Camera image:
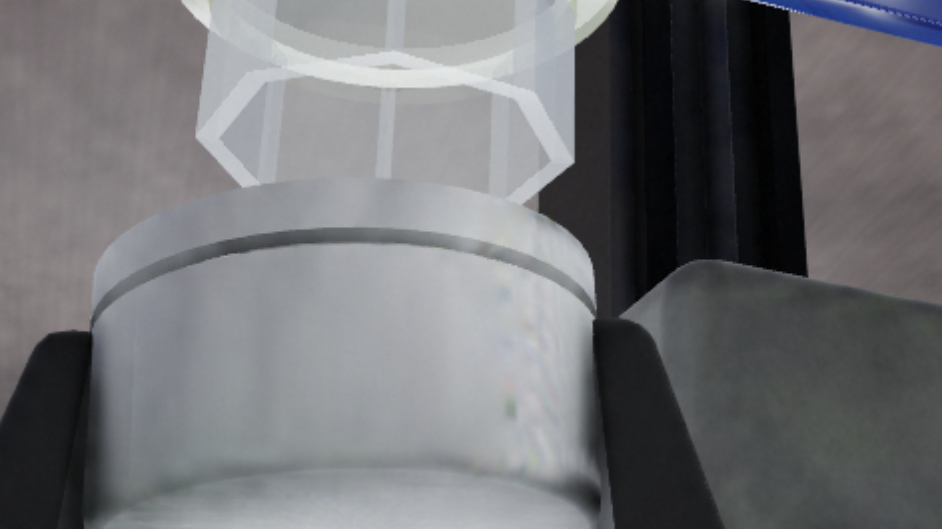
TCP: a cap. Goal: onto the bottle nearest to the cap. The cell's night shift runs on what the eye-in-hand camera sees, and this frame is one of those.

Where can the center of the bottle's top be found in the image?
[384, 149]

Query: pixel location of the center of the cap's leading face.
[346, 290]

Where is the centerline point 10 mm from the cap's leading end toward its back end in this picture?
[347, 445]

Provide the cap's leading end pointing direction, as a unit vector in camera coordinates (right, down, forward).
[-0.04, -0.87, 0.49]

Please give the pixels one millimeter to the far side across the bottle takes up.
7.2

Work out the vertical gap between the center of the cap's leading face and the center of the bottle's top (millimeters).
10.2 mm

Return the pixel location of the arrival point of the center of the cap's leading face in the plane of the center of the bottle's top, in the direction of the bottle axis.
[357, 147]

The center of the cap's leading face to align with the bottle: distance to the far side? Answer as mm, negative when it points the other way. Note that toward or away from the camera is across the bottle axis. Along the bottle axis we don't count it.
0.0

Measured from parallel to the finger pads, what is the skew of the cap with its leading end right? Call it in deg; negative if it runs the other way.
-1
